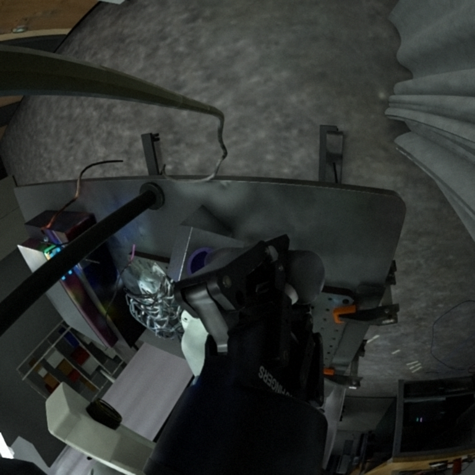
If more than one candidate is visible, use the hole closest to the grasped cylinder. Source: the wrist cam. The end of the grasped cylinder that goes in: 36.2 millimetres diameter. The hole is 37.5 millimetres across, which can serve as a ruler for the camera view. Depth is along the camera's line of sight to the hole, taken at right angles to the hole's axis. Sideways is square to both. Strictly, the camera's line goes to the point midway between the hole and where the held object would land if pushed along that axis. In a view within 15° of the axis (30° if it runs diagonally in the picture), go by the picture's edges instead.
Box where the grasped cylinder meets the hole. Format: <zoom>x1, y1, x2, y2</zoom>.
<zoom>170, 220, 270, 320</zoom>
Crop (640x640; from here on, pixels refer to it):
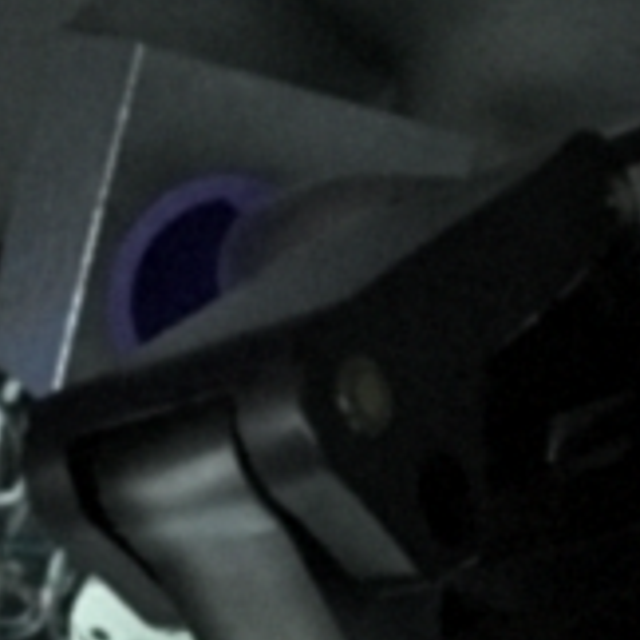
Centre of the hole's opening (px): (222, 296)
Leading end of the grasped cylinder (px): (273, 266)
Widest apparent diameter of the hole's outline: 197 px
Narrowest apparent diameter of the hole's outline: 174 px
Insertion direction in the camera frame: [-0.54, -0.09, 0.84]
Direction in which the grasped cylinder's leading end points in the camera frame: [-0.55, -0.01, 0.84]
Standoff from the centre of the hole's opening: 2.3 mm
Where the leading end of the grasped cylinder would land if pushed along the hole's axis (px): (267, 264)
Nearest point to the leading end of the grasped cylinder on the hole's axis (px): (227, 298)

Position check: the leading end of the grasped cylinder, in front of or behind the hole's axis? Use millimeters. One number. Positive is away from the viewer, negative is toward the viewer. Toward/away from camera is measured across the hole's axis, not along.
6.5

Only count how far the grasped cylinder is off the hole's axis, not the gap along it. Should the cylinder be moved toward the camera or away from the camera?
toward the camera

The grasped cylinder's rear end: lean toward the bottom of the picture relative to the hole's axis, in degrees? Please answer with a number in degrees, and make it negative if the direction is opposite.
-4.6

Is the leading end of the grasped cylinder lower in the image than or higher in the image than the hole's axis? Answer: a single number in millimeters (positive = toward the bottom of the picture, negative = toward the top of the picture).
-9.1
